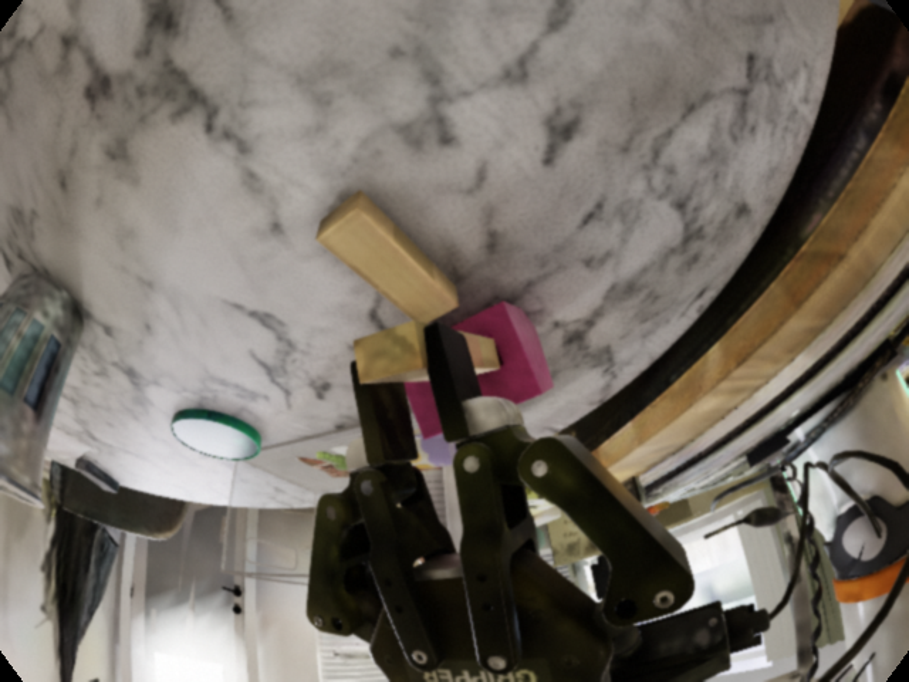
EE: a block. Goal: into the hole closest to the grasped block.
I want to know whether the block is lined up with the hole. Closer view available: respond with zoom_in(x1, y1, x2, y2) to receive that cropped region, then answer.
zoom_in(350, 270, 560, 480)
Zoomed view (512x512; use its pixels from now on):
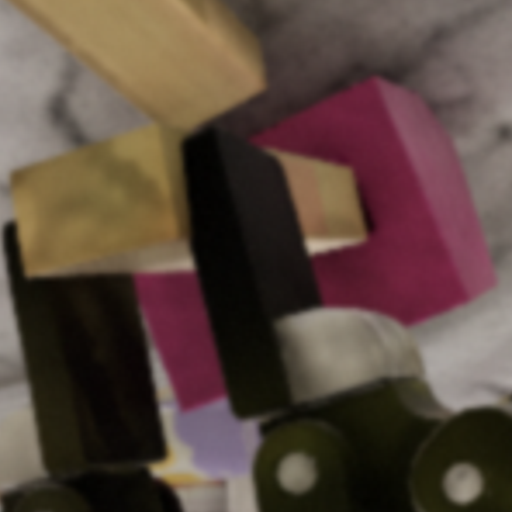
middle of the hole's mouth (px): [304, 217]
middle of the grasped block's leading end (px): [303, 218]
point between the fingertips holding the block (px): [143, 187]
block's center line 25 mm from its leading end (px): [250, 214]
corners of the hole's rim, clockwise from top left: [236, 206], [345, 153], [376, 229], [265, 278]
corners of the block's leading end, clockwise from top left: [241, 197], [352, 167], [368, 240], [256, 267]
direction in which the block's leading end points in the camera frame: [0.42, 0.07, 0.91]
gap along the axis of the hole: 4.7 mm
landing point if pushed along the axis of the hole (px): [311, 217]
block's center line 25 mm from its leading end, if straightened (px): [252, 222]
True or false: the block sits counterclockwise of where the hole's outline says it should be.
False.
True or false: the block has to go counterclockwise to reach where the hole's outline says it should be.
True.
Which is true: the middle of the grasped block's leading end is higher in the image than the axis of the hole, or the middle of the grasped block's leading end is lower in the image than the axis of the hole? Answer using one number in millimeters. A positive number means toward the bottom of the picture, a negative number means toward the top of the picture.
0.2
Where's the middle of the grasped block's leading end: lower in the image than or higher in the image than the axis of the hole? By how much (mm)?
0.2 mm lower
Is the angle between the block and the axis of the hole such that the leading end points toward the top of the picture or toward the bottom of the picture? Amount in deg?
3.0° down
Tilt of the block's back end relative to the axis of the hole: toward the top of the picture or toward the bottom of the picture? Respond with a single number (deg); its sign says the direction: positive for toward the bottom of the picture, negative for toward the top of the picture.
-3.0
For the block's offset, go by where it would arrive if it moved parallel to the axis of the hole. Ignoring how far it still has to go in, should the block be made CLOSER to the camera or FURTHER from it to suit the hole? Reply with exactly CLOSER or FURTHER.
FURTHER
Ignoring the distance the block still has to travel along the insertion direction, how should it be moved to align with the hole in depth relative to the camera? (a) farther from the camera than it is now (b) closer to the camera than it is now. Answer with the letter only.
a
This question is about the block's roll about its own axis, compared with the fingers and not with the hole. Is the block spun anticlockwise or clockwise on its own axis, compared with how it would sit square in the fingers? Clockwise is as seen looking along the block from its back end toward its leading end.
clockwise
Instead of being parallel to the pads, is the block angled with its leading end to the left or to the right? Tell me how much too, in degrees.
0.4° right
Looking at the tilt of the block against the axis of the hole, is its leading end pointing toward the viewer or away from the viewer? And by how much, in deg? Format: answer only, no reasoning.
0.6° toward
